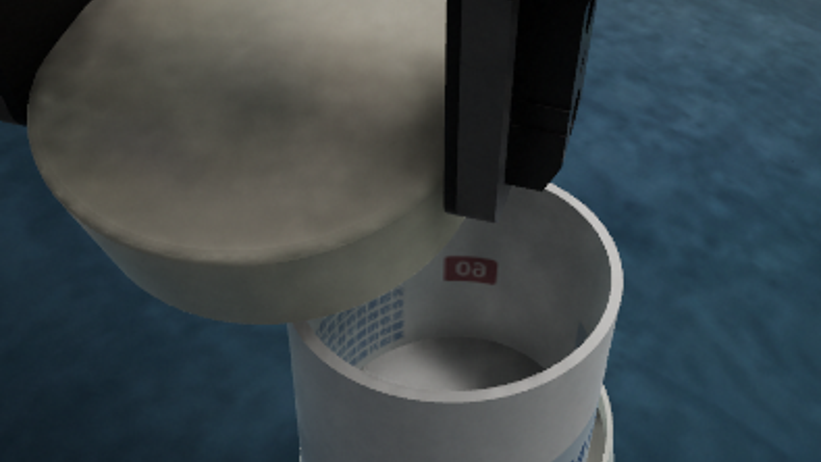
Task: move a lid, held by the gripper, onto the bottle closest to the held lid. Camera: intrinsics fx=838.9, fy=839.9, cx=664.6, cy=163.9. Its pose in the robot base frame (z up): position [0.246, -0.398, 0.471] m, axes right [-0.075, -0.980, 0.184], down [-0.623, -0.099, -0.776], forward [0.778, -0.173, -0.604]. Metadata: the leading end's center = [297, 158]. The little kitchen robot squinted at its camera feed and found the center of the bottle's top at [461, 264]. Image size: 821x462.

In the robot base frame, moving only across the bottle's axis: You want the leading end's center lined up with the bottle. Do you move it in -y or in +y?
-y

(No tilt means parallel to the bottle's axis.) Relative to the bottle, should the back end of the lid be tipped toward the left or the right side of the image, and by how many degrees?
Toward the right side, 5 degrees

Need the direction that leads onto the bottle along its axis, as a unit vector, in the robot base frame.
[0.00, 0.00, -1.00]

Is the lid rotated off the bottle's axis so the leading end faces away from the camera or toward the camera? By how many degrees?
away, 16 degrees

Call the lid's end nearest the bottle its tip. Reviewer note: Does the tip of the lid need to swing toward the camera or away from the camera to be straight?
The tip needs to swing 16° toward the camera.

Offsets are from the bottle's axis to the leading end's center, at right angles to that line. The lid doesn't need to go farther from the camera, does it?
No, it doesn't.

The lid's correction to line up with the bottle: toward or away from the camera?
Toward

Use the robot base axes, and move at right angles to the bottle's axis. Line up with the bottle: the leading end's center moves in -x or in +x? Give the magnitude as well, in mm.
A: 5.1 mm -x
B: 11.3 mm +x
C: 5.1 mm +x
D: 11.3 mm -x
D

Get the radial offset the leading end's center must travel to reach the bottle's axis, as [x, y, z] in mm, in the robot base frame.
[-11.3, -25.2, 0.0]

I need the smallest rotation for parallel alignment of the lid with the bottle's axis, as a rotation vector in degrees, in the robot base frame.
[2, 17, 0]

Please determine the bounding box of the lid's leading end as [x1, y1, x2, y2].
[91, 27, 481, 326]

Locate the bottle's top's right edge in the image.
[620, 253]

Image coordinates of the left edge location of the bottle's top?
[280, 275]

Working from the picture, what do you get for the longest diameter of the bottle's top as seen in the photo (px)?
340 px

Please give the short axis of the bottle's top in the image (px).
241 px

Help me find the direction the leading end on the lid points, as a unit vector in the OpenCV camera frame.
[-0.16, 0.57, 0.81]

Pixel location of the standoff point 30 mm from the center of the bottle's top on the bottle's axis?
[470, 96]

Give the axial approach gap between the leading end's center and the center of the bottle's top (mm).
7.8 mm

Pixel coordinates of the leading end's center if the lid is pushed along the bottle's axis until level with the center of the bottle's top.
[302, 198]
